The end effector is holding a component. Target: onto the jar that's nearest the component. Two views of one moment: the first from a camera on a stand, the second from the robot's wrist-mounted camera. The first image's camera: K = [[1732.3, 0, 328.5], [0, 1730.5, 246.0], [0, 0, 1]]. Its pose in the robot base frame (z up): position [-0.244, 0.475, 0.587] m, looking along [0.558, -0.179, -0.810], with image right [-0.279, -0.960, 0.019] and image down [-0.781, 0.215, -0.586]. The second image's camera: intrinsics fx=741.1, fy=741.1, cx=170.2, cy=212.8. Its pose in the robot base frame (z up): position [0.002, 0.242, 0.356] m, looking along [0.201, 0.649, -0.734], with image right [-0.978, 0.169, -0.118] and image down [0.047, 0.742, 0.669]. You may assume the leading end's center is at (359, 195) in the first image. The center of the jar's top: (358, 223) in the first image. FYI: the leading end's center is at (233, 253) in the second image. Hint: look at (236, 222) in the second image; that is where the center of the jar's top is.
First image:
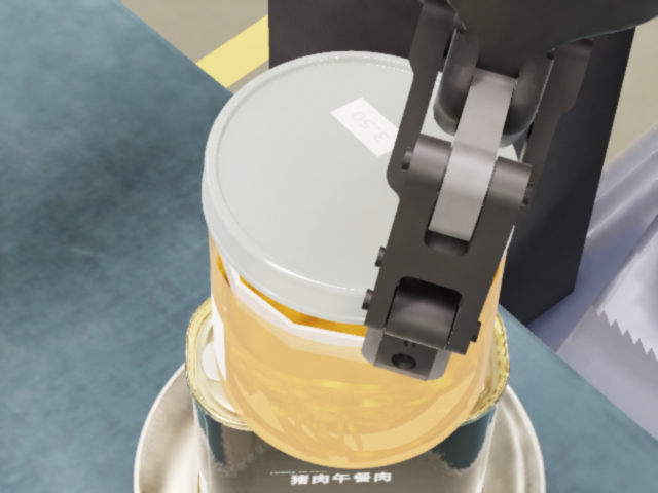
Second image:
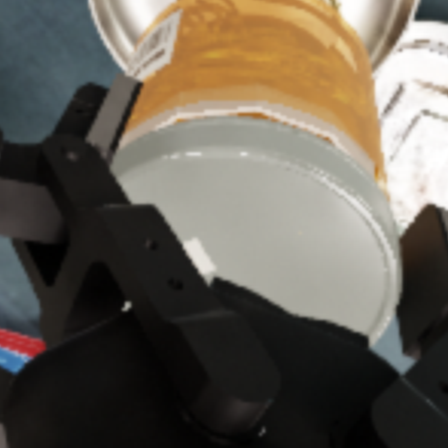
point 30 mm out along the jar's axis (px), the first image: (362, 154)
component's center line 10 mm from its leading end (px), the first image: (362, 172)
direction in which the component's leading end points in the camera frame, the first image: [-0.08, 0.60, 0.79]
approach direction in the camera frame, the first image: [-0.02, 0.59, 0.81]
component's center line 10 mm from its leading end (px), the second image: (230, 279)
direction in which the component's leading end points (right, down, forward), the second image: [0.14, -0.62, 0.77]
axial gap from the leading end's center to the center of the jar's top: 12 mm
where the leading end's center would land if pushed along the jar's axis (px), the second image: (235, 223)
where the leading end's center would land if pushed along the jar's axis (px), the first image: (357, 222)

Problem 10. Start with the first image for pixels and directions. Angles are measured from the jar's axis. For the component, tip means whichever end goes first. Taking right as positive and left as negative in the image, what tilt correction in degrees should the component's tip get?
3°

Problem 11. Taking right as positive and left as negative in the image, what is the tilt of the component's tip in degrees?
-3°

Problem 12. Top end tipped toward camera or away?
away

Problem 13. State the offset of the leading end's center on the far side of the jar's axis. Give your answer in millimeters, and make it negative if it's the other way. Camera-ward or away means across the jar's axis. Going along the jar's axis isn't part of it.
0

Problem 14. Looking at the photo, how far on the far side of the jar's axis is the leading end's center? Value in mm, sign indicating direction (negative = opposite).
0
